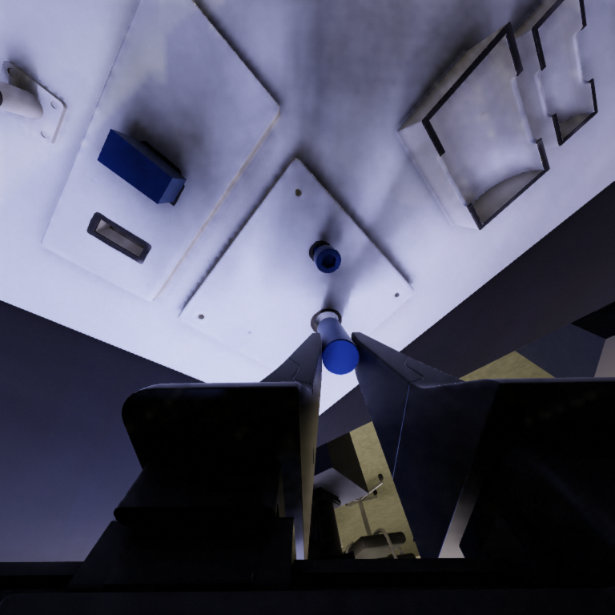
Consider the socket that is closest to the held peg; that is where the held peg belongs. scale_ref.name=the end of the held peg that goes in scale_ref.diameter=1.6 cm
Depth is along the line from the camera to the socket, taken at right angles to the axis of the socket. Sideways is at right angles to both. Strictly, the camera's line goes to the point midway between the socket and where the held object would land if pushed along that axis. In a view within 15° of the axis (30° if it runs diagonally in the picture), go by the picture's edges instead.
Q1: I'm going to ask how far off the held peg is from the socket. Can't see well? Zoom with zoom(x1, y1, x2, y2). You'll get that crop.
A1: zoom(260, 280, 410, 430)
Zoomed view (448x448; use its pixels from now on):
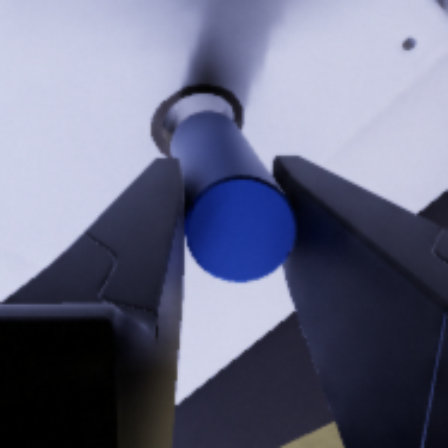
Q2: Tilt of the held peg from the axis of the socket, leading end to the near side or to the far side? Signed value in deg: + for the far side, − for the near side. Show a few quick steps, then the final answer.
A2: Leading end at (207, 146)
30 mm back along its center line: (223, 187)
If it were straight, that would be at (247, 243)
The difference has a component of 50.2 px to the near side
At about 4.14 px/mm, that's 50.2 / 4.14 = 12.1 mm
Its back end leans asin(12.1 / 30) = 24° that way, so its leading end points to the far side
Final answer: +24
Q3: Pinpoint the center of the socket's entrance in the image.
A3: (198, 125)
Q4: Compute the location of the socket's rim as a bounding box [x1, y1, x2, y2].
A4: [162, 93, 234, 155]
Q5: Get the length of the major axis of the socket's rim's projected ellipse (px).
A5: 74
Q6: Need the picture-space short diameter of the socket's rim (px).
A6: 59
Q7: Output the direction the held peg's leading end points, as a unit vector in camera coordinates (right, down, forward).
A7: [0.01, -0.14, 0.99]
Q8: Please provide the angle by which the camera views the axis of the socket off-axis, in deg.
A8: 37
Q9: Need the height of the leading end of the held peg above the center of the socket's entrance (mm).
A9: 8.0
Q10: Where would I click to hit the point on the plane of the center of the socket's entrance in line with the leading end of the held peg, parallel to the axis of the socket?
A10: (198, 126)
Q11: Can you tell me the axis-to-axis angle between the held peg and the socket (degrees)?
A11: 24
